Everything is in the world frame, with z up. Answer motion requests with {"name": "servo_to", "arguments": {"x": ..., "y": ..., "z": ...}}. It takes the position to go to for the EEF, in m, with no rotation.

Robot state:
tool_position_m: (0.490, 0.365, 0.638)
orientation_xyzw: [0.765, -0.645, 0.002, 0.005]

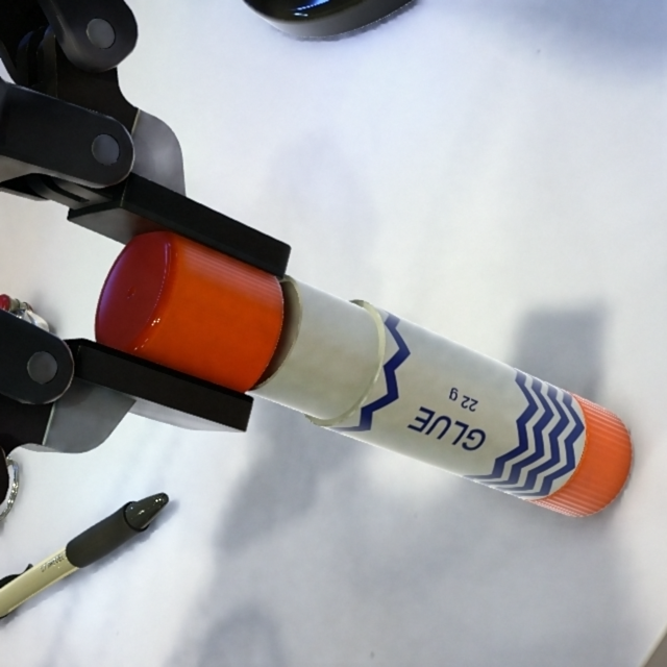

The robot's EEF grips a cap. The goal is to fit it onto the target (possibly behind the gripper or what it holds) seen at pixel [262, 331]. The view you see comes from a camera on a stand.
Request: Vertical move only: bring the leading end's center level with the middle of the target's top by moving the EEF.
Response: {"name": "servo_to", "arguments": {"x": 0.490, "y": 0.365, "z": 0.636}}
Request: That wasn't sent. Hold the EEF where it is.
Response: {"name": "servo_to", "arguments": {"x": 0.490, "y": 0.365, "z": 0.638}}
